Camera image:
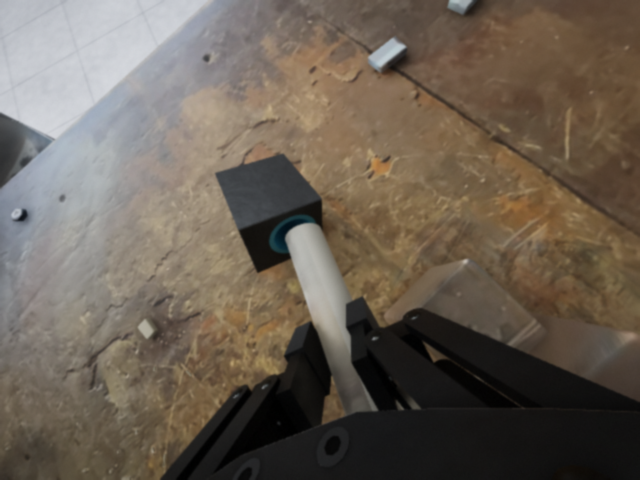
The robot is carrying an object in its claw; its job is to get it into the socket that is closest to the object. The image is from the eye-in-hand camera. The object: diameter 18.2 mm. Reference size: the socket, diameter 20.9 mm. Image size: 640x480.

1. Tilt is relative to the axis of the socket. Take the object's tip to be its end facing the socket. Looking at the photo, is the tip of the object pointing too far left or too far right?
It's pointing too far right.
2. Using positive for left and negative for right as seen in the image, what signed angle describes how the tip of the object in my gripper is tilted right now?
-10°
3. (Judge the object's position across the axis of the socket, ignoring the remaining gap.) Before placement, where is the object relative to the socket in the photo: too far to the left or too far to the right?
It's too far to the right.
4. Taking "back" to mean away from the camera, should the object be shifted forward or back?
back
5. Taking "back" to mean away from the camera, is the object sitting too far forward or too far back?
too far forward
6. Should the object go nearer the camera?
No
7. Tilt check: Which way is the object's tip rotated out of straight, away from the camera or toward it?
The tip is rotated 6° toward the camera.
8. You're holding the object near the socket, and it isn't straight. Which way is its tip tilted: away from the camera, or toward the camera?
toward
